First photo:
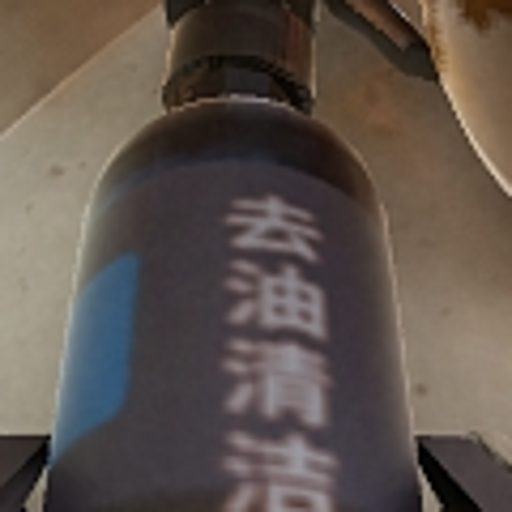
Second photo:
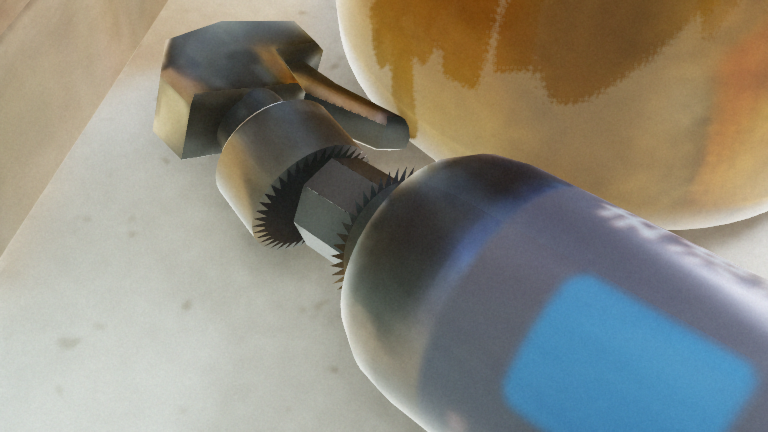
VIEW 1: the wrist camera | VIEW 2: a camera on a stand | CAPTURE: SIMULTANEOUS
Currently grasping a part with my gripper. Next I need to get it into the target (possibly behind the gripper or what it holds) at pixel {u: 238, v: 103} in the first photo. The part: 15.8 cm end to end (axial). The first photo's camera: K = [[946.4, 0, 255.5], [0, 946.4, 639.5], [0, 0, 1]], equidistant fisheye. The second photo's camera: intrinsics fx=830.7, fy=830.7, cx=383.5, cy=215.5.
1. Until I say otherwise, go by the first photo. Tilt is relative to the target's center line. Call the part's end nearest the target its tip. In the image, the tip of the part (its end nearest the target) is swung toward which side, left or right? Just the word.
left
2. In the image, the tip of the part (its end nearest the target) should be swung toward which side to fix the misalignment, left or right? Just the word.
right
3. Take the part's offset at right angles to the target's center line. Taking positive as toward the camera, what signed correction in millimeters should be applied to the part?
-4.1 mm
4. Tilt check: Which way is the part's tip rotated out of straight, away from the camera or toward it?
The tip is rotated 16° away from the camera.
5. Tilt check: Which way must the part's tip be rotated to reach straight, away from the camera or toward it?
The tip must be rotated 16° toward the camera.
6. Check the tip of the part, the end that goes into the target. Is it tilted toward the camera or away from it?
Away from it
